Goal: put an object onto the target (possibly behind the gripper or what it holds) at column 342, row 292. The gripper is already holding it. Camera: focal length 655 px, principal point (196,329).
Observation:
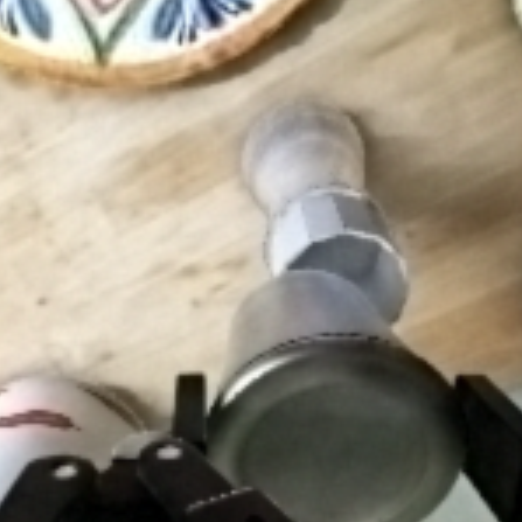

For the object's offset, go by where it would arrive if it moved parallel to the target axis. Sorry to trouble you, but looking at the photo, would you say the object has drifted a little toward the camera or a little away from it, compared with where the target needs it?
away
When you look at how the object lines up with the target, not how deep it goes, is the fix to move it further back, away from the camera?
No
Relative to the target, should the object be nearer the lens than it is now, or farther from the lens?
Nearer
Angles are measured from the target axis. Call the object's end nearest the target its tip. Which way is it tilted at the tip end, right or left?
left
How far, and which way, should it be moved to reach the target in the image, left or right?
15.8 mm right
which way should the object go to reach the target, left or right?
right
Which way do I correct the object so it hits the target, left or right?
right
